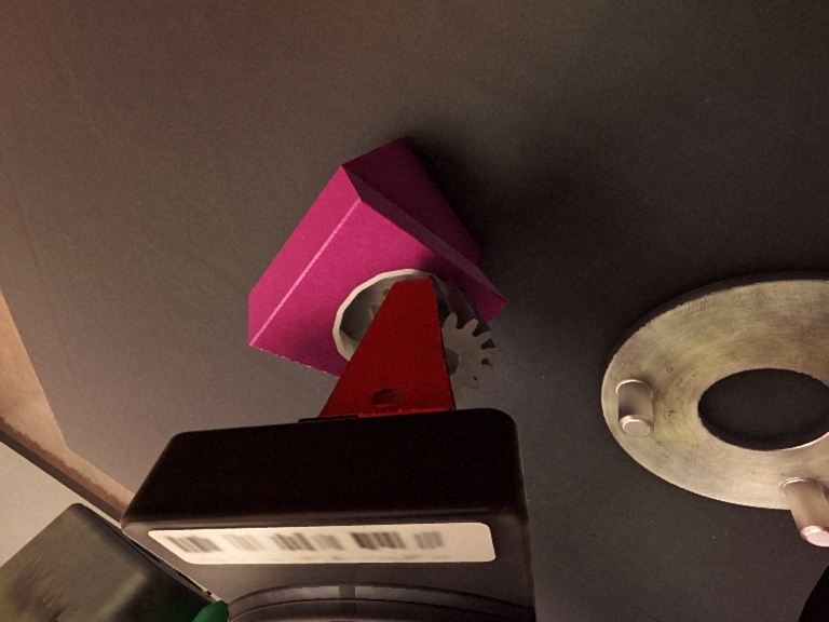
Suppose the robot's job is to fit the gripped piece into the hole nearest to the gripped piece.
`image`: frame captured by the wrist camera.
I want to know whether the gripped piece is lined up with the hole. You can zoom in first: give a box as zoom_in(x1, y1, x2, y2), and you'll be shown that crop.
zoom_in(290, 160, 560, 430)
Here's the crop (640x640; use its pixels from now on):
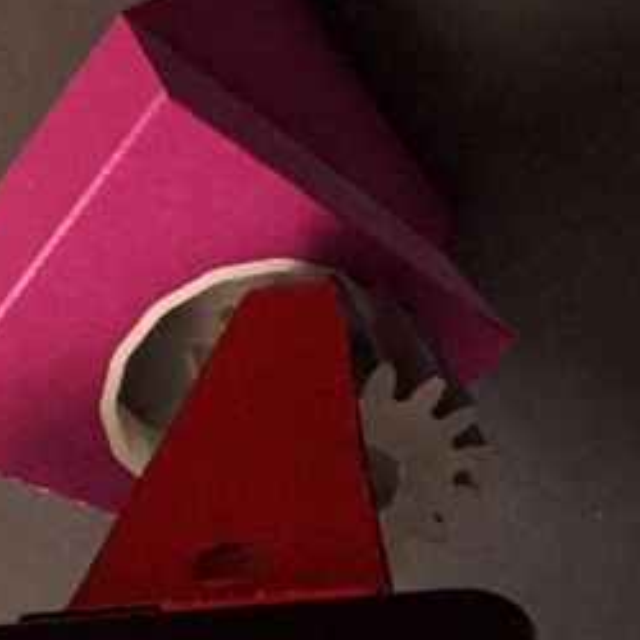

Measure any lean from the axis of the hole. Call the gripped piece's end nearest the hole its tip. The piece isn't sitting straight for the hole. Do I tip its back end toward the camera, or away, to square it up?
Away

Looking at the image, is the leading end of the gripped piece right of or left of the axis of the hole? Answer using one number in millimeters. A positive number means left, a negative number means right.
-7.8

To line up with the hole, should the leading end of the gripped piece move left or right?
left

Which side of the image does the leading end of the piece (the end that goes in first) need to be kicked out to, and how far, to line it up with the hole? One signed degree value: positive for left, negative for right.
2°
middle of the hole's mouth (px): (253, 390)
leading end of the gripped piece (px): (304, 387)
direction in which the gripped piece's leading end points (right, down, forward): [-0.25, -0.54, 0.80]
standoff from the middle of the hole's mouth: 4.6 mm
